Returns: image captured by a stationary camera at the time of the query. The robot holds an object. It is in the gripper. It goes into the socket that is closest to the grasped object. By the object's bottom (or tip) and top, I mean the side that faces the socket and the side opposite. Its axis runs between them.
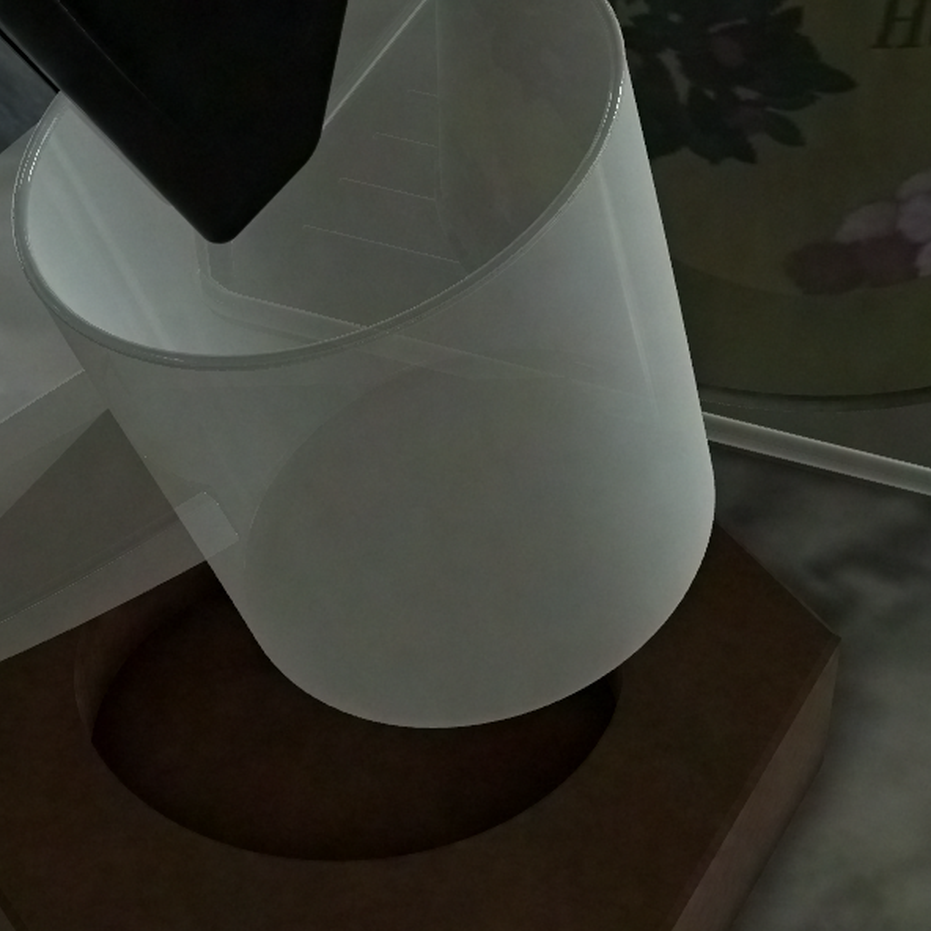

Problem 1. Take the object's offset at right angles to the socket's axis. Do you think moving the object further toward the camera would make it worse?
No
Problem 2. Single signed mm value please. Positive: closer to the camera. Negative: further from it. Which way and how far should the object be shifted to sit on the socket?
6
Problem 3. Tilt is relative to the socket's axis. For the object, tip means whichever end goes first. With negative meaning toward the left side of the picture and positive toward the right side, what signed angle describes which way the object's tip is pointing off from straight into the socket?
+14°
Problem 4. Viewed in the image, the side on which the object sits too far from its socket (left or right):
Right
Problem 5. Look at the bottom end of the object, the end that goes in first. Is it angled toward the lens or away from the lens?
away
